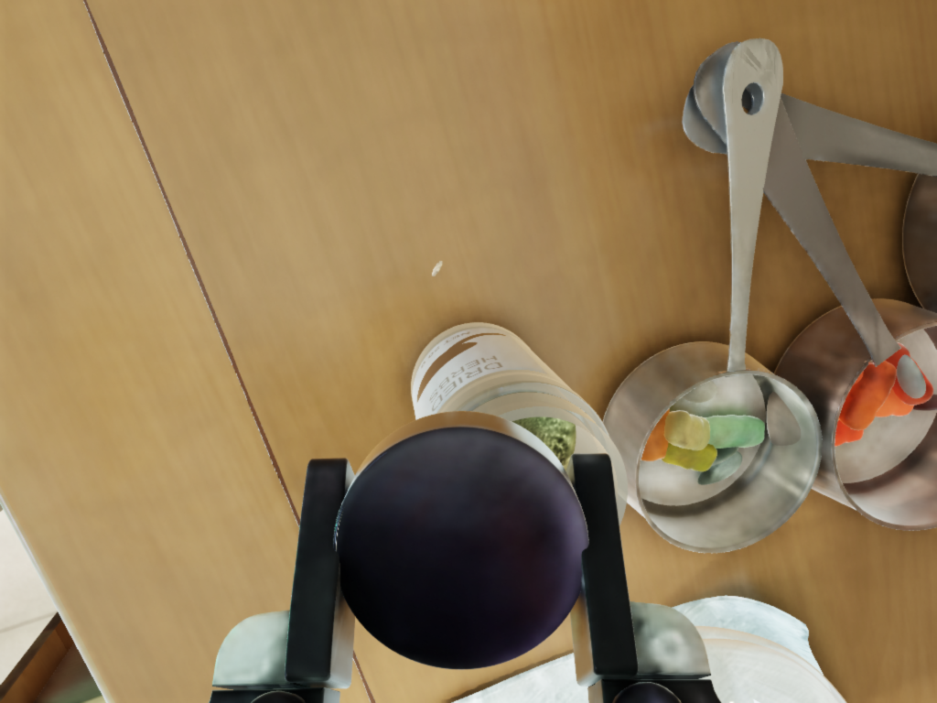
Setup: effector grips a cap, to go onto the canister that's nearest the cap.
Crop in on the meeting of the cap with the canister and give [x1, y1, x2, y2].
[150, 153, 700, 703]
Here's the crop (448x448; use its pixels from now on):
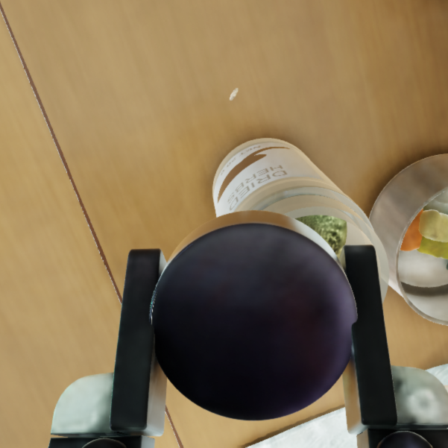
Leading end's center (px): (253, 302)
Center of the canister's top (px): (313, 282)
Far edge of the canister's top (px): (337, 347)
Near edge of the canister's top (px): (287, 211)
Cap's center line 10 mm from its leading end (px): (253, 321)
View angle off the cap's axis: 23°
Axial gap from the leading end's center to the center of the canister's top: 5.3 mm
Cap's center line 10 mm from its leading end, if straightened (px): (259, 324)
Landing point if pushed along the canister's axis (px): (251, 292)
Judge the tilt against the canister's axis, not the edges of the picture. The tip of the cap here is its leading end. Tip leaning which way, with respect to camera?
Away from the camera.
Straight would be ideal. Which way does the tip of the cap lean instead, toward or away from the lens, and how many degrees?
Away from the lens, 7°
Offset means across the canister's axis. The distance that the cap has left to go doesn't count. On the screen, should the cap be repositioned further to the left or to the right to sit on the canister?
It should be repositioned further to the right.
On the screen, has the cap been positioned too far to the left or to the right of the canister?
It has been positioned too far to the left.
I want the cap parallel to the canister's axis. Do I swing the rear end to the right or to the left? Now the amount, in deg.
5° right
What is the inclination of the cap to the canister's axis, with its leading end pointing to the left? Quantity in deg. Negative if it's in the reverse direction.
-5
